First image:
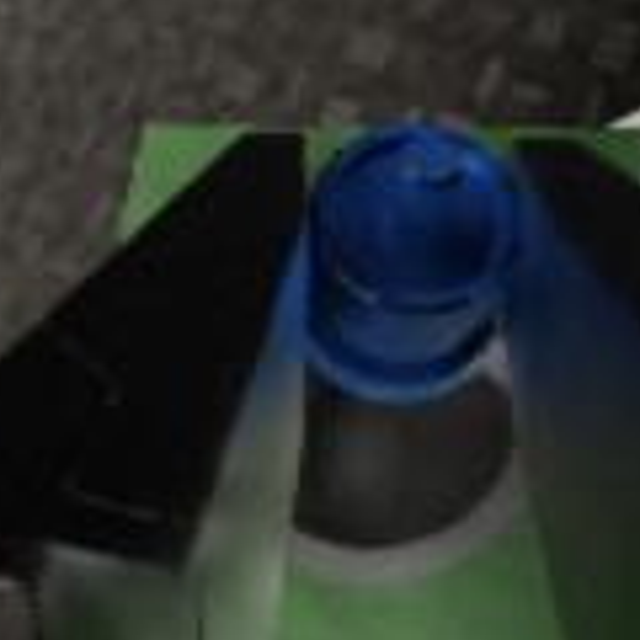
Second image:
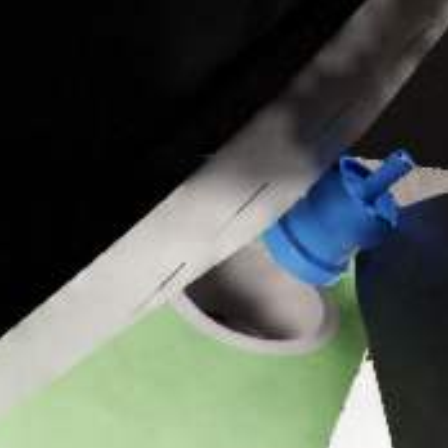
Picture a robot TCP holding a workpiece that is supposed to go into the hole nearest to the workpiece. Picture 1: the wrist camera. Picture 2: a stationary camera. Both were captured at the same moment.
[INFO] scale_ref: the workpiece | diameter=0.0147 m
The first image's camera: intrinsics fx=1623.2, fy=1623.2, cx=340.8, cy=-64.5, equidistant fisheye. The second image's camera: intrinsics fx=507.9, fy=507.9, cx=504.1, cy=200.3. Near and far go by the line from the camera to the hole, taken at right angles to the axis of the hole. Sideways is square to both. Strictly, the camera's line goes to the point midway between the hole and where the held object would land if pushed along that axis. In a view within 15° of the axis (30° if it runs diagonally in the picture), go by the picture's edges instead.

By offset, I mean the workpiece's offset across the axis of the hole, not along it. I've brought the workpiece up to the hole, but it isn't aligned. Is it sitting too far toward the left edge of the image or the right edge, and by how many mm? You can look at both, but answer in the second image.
The right edge, 2 mm
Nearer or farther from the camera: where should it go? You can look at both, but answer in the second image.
nearer
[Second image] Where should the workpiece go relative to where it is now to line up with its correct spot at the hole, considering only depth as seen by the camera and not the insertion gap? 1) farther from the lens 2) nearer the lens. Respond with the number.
2
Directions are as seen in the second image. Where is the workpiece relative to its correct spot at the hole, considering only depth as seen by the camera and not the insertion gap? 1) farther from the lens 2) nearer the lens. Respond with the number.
1
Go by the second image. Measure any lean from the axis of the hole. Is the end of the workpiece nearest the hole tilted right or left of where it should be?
left
